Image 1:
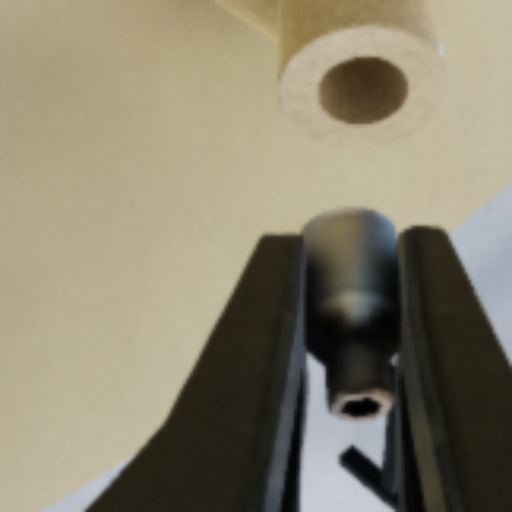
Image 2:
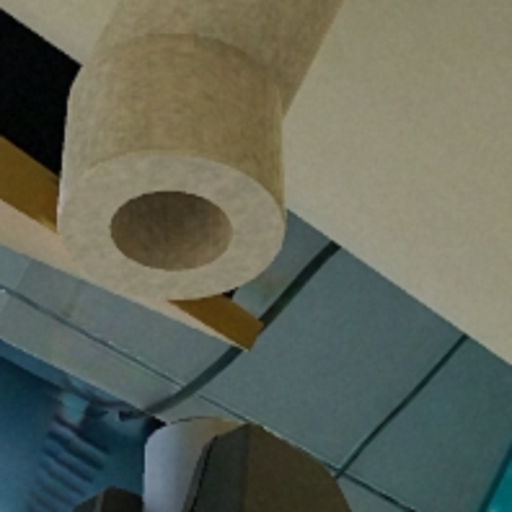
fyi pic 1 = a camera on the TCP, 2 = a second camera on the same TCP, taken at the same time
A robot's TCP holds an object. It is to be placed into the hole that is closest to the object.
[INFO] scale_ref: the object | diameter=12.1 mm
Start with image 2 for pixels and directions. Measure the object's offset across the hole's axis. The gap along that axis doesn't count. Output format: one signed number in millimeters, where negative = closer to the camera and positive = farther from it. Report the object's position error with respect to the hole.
-1.3

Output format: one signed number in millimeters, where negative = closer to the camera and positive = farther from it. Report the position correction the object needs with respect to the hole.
1.3

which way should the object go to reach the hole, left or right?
left

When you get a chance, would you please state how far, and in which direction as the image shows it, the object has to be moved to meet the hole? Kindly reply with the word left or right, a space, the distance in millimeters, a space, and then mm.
left 4.1 mm
